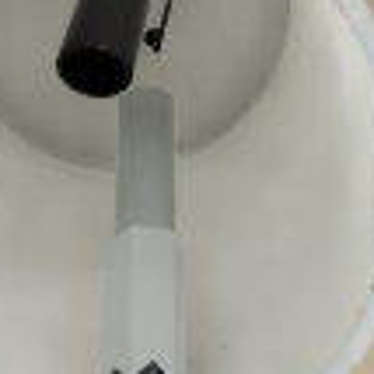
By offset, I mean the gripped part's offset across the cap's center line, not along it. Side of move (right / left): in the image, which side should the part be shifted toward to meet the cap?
Left
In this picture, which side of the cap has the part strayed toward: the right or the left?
It has strayed toward the right.
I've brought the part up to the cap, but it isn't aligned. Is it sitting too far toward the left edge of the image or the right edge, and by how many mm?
The right edge, 9 mm
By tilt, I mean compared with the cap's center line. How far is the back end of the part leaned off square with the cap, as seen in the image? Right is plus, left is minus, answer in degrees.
10°
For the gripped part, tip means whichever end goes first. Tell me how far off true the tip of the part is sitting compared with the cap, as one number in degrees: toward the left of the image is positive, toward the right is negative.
10°
